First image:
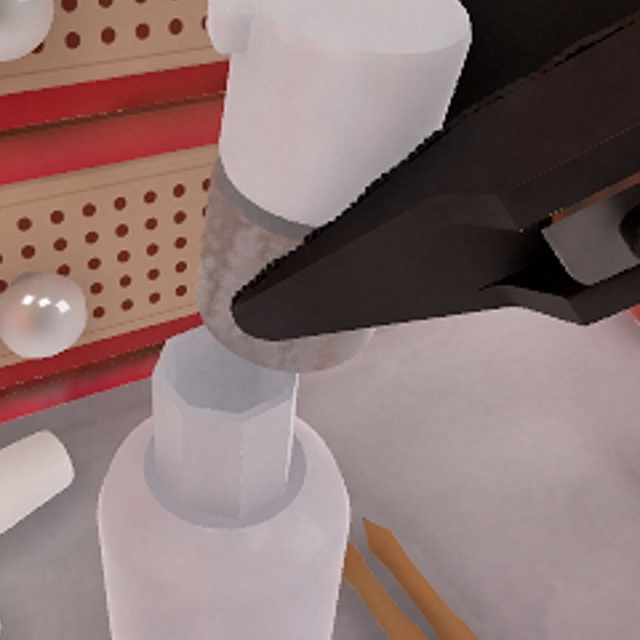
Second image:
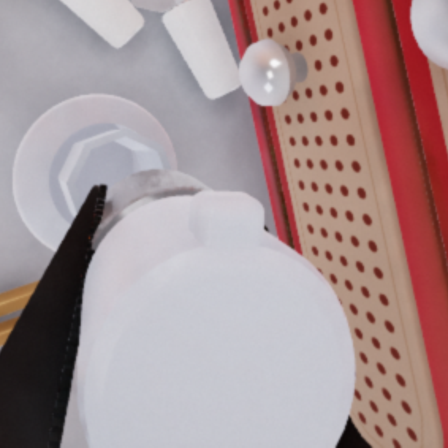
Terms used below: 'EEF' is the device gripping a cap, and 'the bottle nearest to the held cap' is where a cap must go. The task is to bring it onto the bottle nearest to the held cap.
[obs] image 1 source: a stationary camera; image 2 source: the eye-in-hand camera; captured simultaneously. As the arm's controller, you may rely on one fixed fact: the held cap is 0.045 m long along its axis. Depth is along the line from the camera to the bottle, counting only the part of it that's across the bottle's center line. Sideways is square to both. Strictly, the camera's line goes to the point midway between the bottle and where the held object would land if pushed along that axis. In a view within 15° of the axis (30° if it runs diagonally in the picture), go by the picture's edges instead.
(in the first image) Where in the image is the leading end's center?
[285, 306]

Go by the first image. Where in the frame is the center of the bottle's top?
[226, 367]

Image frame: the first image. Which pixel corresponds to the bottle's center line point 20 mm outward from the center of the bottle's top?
[229, 243]

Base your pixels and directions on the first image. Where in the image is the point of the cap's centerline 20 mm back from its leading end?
[312, 191]

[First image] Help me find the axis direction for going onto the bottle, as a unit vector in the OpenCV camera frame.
[-0.02, 0.83, 0.56]

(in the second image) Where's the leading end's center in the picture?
[157, 240]

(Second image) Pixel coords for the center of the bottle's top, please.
[123, 184]

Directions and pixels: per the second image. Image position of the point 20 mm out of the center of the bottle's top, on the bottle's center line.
[153, 194]

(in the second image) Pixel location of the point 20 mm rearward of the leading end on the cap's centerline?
[176, 280]

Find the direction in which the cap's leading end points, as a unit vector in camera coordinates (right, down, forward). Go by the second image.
[-0.17, 0.01, 0.99]

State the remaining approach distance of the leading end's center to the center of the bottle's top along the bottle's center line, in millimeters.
5.2 mm

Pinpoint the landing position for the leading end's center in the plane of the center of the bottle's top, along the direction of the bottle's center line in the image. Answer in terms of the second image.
[149, 235]

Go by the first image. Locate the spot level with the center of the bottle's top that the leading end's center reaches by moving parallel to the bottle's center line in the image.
[283, 335]

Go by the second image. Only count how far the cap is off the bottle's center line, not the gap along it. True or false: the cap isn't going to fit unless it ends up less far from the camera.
True

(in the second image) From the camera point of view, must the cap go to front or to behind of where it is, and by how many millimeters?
To front, 8.7 mm

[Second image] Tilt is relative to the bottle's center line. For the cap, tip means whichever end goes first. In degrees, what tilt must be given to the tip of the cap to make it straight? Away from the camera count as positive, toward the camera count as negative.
-6°

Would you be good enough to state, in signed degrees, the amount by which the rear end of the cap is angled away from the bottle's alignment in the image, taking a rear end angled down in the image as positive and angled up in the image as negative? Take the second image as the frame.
+8°

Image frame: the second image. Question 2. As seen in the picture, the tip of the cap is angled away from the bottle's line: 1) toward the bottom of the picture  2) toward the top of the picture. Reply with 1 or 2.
2

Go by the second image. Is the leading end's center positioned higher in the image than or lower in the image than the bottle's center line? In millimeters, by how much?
Lower, 5.9 mm

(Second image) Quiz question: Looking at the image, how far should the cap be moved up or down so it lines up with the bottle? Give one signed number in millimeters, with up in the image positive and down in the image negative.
+5.9 mm
